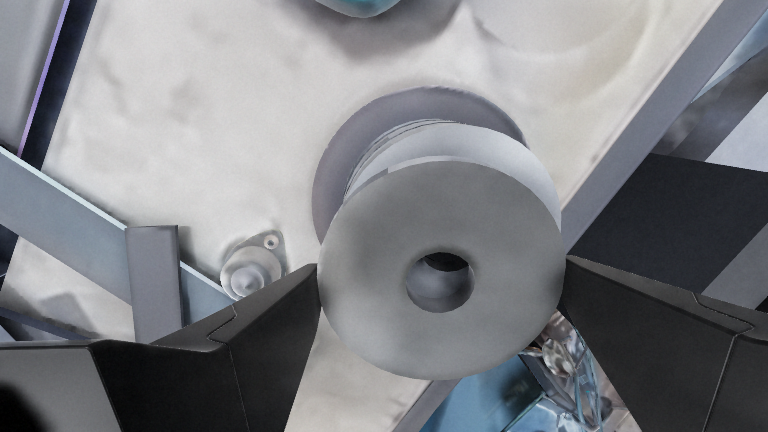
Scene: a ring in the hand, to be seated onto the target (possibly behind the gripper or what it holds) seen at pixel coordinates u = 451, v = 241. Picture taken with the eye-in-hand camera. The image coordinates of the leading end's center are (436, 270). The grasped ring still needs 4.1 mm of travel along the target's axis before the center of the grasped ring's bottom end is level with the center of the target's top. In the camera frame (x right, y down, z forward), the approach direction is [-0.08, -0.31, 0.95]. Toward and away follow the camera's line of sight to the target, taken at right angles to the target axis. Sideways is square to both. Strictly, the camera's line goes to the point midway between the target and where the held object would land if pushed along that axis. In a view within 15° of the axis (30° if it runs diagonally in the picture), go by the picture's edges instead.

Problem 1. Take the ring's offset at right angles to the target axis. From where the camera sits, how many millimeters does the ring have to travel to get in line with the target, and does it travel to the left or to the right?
8.8 mm, to the right
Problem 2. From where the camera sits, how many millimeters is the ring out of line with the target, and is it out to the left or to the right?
8.8 mm, to the left
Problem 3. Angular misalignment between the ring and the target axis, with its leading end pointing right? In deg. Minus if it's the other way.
5
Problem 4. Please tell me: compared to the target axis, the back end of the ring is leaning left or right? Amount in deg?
left, 5°
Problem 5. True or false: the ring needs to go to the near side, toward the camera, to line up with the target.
True
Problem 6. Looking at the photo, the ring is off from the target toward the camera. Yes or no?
No
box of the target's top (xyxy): [337, 124, 559, 336]
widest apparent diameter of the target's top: 231 px
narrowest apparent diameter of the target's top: 205 px
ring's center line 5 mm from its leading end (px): (438, 278)
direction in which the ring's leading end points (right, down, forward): [0.01, -0.33, 0.94]
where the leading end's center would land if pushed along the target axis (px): (433, 264)
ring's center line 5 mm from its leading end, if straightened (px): (440, 278)
